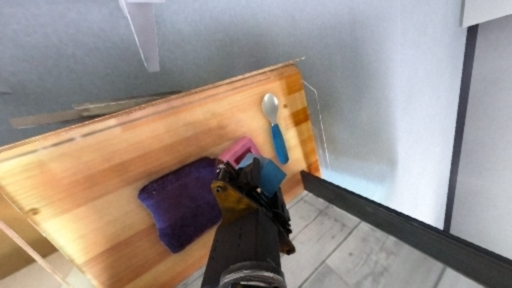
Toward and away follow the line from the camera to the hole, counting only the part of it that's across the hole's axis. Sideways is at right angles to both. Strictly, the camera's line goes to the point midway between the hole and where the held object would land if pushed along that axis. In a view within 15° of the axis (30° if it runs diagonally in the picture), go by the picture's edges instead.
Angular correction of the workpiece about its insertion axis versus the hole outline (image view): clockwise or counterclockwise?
clockwise

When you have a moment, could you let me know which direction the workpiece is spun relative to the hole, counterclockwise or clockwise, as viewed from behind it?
Counterclockwise

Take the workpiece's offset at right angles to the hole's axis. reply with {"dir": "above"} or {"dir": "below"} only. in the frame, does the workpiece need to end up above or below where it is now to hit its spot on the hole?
{"dir": "above"}

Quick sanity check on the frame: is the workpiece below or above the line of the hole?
Below

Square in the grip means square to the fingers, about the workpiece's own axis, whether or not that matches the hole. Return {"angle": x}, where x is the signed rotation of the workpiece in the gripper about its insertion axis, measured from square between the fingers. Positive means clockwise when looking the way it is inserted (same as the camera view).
{"angle": -6}

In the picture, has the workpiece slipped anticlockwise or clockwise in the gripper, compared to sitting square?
anticlockwise

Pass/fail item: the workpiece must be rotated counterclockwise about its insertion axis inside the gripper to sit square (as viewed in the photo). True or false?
False

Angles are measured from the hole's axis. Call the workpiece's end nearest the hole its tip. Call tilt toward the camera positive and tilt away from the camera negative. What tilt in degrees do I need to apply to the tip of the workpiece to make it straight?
+7°

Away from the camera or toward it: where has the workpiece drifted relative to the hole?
Toward it
